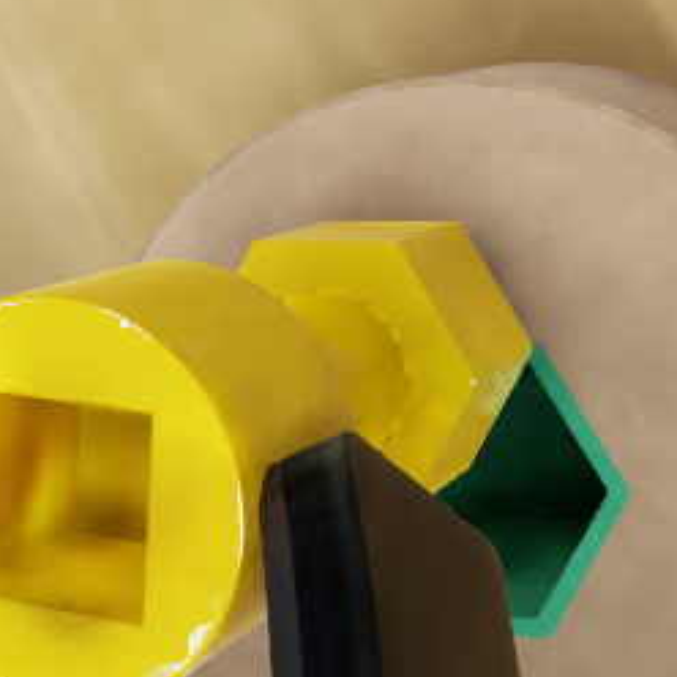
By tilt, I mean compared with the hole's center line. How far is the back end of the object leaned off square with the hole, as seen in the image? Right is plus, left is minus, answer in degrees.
-5.8°
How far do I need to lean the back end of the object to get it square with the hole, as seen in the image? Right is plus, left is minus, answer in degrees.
5.8°
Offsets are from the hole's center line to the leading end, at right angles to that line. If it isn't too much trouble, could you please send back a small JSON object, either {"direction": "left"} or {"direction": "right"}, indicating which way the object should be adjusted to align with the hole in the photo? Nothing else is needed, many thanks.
{"direction": "right"}
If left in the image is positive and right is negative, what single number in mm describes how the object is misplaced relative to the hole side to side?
+6.1 mm
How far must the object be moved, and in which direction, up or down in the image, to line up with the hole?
14.9 mm down
